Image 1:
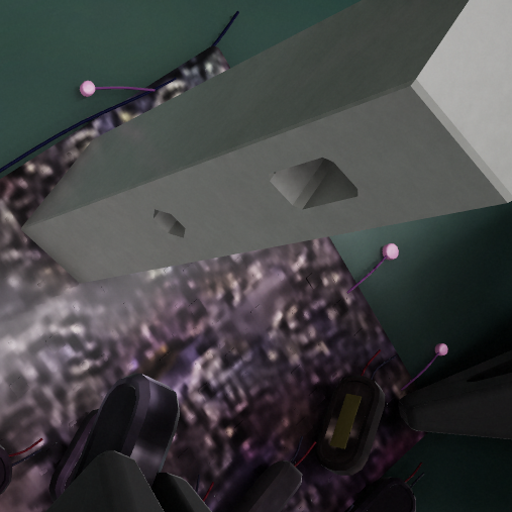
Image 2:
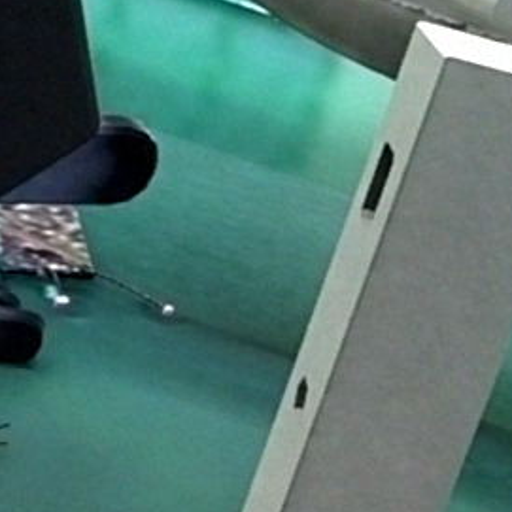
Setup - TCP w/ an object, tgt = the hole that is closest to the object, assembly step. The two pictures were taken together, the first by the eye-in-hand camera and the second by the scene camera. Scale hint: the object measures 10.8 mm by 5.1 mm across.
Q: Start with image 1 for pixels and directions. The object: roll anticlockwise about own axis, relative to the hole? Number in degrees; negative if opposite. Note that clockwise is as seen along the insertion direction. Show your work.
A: Across its leading end, its midline runs from (132, 370) to (170, 388)
Matched to the hole, that would run from (132, 370) to (170, 388)
So it's rolled about 0°
Answer: 0
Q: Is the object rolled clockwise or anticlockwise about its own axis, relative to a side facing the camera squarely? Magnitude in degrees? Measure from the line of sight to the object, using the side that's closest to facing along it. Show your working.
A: Across its leading end, its midline runs from (132, 370) to (170, 388)
Square to the camera, that would run from (129, 370) to (173, 387)
So it's rolled about 26° clockwise
Answer: Clockwise, 26°
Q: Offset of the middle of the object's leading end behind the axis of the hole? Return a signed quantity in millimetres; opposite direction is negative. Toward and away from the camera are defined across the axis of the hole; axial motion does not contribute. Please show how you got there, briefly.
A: Image 1: leading end at (151, 379), hole at (311, 184)
Image 2: leading end at (152, 161), hole at (376, 186)
Let g be the gap along the axis, d the offset away from image 1's camera, and s the offset to the right in image 1
s ≈ -2.3 mm
In image 1 it looks 26.5 mm out along the axis: 0.85 g + 0.52 d + 0.01 s = 26.5
In image 2 it looks 2.6 mm across the axis (down is positive): 1.0 d - 0.04 s = 2.6
Solving: g = 29.7 mm, d = 2.5 mm
Answer: 2.5
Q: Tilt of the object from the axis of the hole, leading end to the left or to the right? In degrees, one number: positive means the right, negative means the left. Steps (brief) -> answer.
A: Leading end at (151, 379)
10 mm back along its center line: (118, 466)
If it were straight, that would be at (99, 454)
The difference has a component of 22.7 px to the right
At about 9.48 px/mm, that's 22.7 / 9.48 = 2.4 mm
Its back end leans asin(2.4 / 10) = 14° that way, so its leading end points to the left
Answer: -14
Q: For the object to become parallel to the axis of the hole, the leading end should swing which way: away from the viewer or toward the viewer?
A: Away
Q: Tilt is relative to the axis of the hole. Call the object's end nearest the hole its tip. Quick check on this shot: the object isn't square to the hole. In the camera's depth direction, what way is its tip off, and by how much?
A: Toward the camera, 9°
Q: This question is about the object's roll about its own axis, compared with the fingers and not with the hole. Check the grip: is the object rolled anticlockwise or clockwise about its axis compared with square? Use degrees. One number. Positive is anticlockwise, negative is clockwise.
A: 1
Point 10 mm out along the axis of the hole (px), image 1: (267, 249)
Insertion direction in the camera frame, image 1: [0.56, -0.77, 0.31]
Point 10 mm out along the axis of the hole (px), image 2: (307, 172)
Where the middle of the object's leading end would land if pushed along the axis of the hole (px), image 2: (368, 203)
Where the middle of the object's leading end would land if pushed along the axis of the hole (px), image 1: (289, 183)
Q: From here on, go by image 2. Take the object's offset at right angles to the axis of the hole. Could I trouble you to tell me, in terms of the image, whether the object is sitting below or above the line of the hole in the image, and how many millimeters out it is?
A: Below, 2.6 mm
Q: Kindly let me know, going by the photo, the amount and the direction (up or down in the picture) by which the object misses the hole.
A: Down, 2.6 mm
